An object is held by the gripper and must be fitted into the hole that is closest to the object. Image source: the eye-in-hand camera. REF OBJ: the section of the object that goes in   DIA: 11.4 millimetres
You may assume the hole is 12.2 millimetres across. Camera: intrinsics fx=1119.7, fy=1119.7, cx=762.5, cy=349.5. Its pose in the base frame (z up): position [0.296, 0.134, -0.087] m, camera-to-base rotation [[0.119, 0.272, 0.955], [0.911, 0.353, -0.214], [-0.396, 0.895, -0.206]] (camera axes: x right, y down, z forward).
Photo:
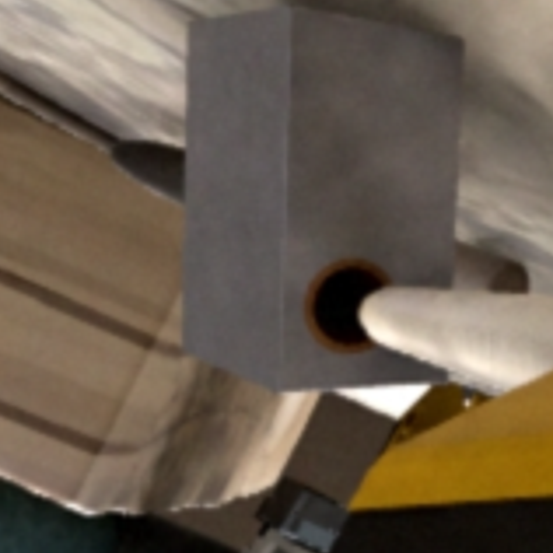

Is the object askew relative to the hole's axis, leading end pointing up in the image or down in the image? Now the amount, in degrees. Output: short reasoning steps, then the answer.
Leading end at (376, 312)
30 mm back along its center line: (481, 336)
If it were straight, that would be at (476, 339)
The difference has a component of 4.3 px up in the image
At about 7.23 px/mm, that's 4.3 / 7.23 = 0.6 mm
Its back end leans asin(0.6 / 30) = 1° that way, so its leading end points down in the image
=> Down, 1°
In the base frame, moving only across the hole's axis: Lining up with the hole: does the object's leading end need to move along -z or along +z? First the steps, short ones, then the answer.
Move down in the image ≈ 0.1 mm, along [0.17, 0.11, 0.98]
Move farther from the camera ≈ -4.1 mm, along [0.82, 0.53, -0.21]
z: 0.1 × 0.98 + -4.1 × -0.21 = 1.0 mm
=> +z
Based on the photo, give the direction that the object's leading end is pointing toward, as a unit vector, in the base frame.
[0.53, -0.85, 0.02]
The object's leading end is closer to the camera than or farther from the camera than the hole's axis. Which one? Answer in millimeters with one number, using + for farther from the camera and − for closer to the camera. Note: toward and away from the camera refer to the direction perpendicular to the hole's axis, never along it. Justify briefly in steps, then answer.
Leading end at (376, 312), hole at (352, 306)
Gap along the axis ≈ 0.1 mm
Pushed straight in, it lands at (376, 312)
Its miss has a component of 25.1 px farther from the camera
Scale that way ≈ 6.11 px/mm
Offset = 25.1 / 6.11 = 4.1 mm
=> 4.1
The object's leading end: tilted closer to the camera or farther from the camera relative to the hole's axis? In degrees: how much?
Closer, 1°
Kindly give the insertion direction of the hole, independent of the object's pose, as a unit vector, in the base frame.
[0.54, -0.84, 0.00]
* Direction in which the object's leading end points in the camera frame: [-0.72, -0.13, 0.68]
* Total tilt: 2°
